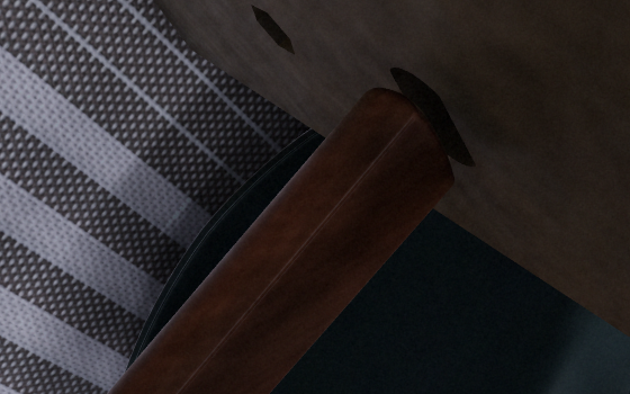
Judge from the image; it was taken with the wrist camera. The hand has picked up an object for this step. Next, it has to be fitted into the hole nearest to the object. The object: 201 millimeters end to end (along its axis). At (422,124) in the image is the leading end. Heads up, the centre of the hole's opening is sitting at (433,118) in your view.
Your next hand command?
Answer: Swing the object's back end 4° toward the top of the picture and 6° to the far side, pivoting on its leading end. Move the object 8 mm to the far side. Then guide it straight in.
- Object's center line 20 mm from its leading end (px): (319,244)
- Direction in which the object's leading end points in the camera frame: [0.64, -0.76, 0.11]
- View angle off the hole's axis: 74°
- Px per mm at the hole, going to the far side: 2.2
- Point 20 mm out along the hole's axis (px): (325,224)
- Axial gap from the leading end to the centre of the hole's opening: 4 mm
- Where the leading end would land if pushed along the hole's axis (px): (444,103)
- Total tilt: 7°
